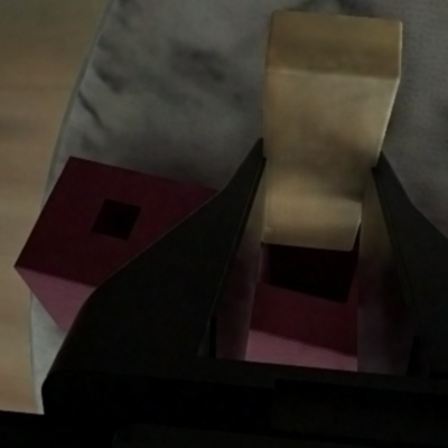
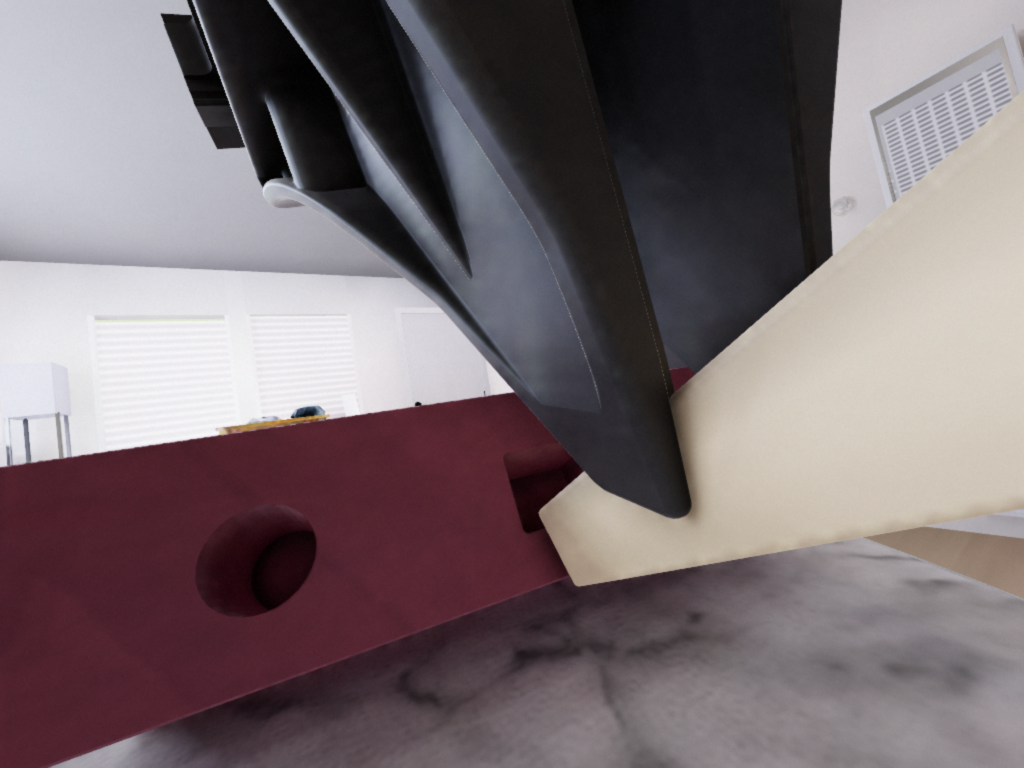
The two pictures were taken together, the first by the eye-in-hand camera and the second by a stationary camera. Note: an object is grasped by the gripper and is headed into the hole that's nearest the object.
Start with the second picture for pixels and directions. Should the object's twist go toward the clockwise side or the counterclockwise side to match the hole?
clockwise

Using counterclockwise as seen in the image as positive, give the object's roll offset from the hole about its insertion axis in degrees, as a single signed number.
10.5

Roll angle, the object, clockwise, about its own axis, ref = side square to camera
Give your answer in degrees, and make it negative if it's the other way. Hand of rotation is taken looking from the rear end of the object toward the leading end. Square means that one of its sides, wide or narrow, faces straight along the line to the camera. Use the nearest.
-2.7

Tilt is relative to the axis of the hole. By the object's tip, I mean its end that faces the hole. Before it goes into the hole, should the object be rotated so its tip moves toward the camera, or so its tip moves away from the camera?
It should be rotated so its tip moves toward the camera.

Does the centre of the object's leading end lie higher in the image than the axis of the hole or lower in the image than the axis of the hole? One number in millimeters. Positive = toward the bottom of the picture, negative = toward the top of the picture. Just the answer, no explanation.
10.0

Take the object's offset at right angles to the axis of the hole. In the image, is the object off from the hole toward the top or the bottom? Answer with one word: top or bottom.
bottom
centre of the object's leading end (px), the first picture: [308, 225]
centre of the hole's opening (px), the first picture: [305, 265]
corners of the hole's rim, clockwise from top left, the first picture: [267, 229], [360, 252], [346, 304], [250, 279]
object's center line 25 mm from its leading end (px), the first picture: [315, 179]
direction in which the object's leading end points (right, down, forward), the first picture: [0.01, 0.43, 0.90]
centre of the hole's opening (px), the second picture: [570, 478]
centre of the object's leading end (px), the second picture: [606, 518]
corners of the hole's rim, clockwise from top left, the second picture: [501, 454], [607, 431], [636, 500], [524, 534]
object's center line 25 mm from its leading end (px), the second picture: [682, 480]
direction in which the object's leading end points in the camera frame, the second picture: [-0.21, 0.50, 0.84]
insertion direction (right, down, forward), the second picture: [-0.28, 0.47, 0.84]
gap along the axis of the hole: 5.1 mm
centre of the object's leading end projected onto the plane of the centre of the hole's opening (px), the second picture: [594, 522]
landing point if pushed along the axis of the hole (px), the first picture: [308, 234]

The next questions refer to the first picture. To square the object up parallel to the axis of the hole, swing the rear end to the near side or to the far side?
far side
